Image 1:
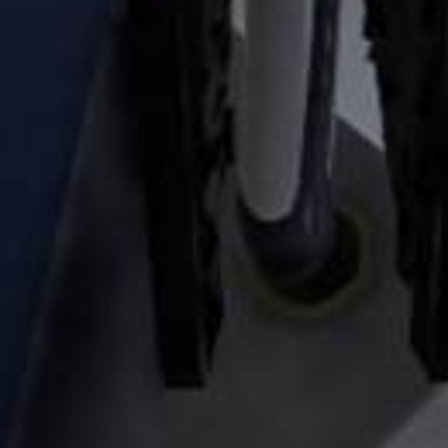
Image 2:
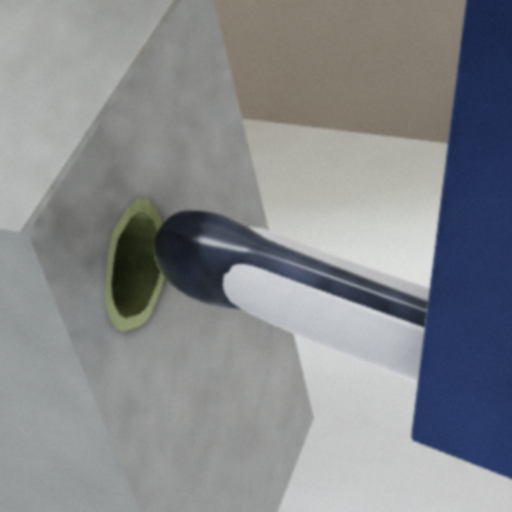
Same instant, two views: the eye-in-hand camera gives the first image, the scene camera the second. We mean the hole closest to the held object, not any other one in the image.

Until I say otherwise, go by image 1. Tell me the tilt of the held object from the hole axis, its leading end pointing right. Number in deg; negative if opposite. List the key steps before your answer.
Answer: Leading end at [285, 253]
20 mm back along its center line: [286, 107]
If it were straight, that would be at [234, 122]
The difference has a component of 53.9 px right
At about 10.29 px/mm, that's 53.9 / 10.29 = 5.2 mm
Its back end leans asin(5.2 / 20) = 15° that way, so its leading end points left
Answer: -15

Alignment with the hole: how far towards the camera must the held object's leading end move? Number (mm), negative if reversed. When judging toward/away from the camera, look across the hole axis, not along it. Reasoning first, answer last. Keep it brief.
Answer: Image 1: leading end at [285, 253], hole at [307, 252]
Image 2: leading end at [173, 246], hole at [137, 265]
Let g be the gap along the axis, d the offset away from image 1's camera, and s the offset to the right in image 1
s ≈ -2.3 mm
In image 1 it looks 0.8 mm out along the axis: 0.63 g + 0.78 d + 0.01 s = 0.8
In image 2 it looks 3.7 mm out along the axis: 0.9 g + 0.24 d - 0.37 s = 3.7
Solving: g = 3.7 mm, d = -1.9 mm
Answer: -1.9
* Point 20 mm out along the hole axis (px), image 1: [260, 125]
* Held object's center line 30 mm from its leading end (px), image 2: [390, 315]
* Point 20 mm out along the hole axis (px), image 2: [297, 290]
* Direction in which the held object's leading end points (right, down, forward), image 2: [-0.82, -0.17, 0.54]
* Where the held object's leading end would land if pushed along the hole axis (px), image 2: [144, 241]
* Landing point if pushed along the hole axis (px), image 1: [293, 275]

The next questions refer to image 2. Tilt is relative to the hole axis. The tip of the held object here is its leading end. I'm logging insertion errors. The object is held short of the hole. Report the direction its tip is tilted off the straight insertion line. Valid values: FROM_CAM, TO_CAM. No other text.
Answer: FROM_CAM

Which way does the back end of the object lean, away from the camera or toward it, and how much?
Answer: Toward the camera, 13 degrees.
